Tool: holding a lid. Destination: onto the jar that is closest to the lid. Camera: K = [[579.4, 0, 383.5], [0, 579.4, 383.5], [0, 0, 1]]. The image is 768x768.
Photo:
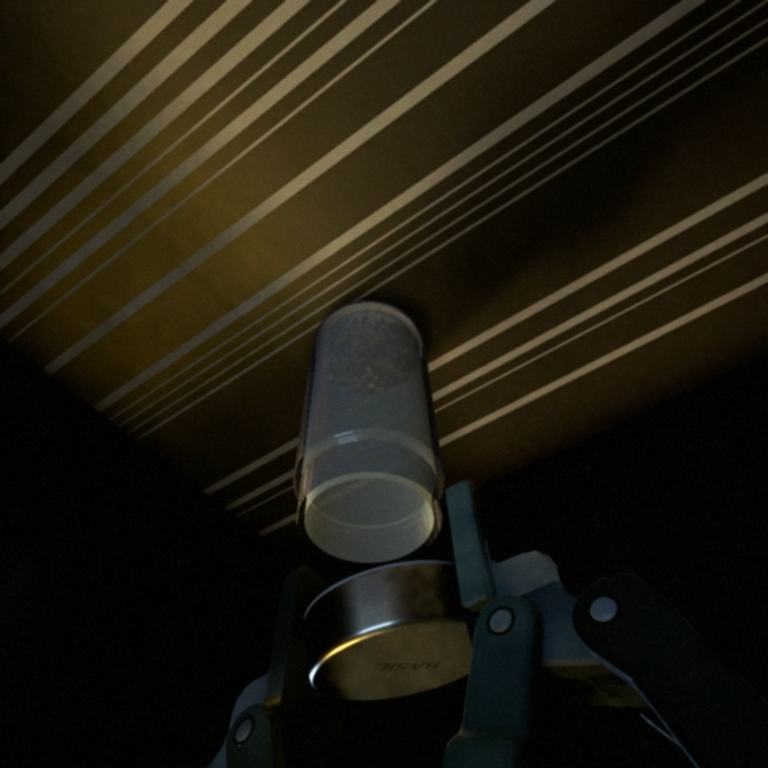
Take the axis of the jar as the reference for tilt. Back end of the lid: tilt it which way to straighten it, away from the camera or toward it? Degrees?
Toward the camera, 8.1°
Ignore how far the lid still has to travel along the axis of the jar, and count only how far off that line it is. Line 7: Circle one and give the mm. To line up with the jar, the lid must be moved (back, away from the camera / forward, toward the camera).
Forward, toward the camera, 2.9 mm
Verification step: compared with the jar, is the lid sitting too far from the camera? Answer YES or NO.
YES
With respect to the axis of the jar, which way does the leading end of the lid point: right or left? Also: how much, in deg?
left, 8.8°
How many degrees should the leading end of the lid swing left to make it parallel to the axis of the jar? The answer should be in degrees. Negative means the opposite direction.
-8.8
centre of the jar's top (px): (369, 489)
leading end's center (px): (395, 606)
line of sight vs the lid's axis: 66.8°
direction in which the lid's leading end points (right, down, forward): [-0.18, -0.70, 0.69]
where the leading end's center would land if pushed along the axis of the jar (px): (391, 496)
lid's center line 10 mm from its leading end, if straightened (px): (397, 646)
